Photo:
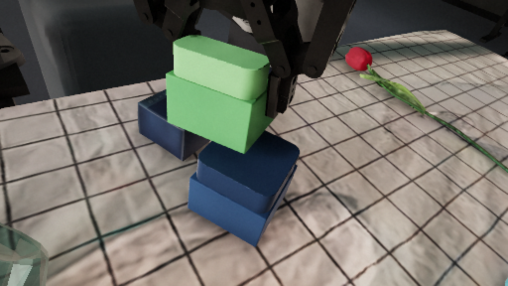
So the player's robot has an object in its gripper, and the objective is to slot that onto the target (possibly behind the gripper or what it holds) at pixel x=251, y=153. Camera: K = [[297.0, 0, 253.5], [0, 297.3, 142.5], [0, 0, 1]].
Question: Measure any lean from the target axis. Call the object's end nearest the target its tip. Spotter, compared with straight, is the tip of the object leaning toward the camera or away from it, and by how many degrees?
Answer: Toward the camera, 6°

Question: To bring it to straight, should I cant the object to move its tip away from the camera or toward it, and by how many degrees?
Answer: Tip away from the camera, 6°

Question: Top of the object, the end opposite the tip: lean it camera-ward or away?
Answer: Camera-ward

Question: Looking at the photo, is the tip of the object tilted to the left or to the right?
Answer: To the right.

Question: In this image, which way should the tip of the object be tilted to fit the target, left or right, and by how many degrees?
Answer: Left, 3 degrees

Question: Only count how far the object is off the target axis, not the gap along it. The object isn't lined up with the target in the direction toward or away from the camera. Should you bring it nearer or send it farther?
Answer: Nearer

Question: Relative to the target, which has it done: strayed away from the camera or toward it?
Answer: away

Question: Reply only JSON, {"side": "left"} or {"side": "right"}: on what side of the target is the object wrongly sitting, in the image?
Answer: {"side": "left"}

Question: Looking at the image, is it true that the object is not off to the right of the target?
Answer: Yes
